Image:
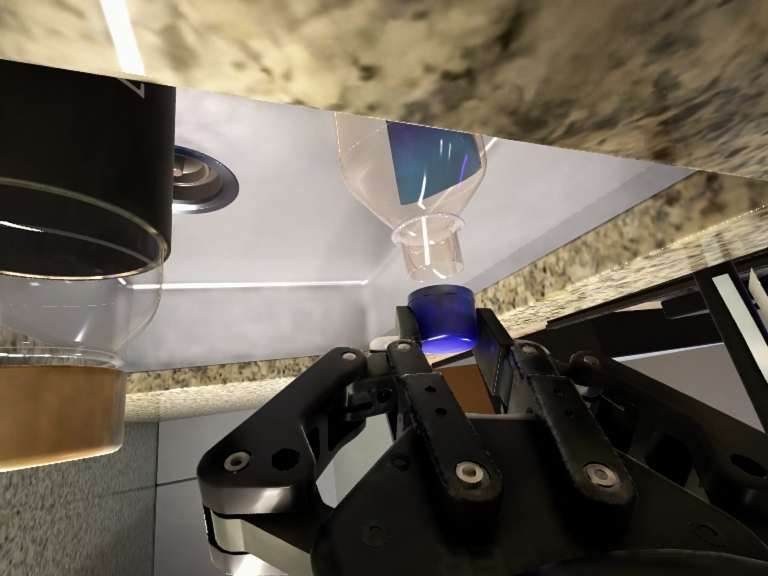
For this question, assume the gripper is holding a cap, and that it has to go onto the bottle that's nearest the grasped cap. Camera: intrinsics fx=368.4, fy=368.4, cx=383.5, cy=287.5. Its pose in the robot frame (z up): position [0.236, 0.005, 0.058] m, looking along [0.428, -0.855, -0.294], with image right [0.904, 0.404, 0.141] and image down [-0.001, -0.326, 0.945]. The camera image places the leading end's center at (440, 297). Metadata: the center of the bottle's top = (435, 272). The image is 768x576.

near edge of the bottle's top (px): (433, 262)
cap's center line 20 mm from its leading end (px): (443, 339)
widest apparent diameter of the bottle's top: 58 px
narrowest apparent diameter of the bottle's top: 18 px
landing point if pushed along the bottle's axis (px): (436, 280)
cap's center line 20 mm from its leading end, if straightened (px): (448, 340)
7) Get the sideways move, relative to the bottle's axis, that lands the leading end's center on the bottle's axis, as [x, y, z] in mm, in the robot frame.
[-7.4, 10.6, 0.0]
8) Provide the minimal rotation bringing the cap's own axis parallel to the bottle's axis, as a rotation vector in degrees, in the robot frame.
[2, 9, 0]
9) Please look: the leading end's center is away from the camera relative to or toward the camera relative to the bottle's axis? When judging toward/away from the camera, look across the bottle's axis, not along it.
away
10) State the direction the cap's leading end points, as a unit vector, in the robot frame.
[0.16, -0.04, -0.99]
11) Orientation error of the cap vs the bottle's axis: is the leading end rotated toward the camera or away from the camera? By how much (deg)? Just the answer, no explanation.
away, 7.4°
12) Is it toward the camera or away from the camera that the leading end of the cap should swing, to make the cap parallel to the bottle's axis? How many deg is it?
toward, 7.4°
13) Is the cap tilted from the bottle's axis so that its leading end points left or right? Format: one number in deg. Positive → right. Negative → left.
6.1
